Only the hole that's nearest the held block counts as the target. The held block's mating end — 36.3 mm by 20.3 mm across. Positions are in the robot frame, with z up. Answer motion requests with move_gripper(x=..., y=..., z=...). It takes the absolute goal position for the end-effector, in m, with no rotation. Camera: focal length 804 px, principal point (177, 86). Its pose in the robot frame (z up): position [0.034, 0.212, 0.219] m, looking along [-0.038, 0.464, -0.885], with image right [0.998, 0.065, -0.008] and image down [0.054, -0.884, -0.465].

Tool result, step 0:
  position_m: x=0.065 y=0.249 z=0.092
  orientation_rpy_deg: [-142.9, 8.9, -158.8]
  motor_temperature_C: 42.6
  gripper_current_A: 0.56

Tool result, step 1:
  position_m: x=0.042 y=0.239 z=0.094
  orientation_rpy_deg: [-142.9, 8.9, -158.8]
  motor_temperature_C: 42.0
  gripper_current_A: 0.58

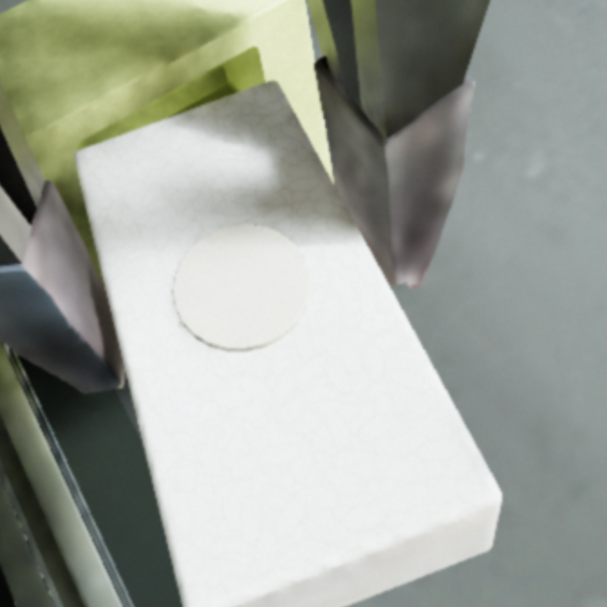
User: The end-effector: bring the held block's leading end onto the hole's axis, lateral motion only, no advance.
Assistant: move_gripper(x=0.044, y=0.239, z=0.092)
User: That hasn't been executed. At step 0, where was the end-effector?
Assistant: x=0.065 y=0.249 z=0.092
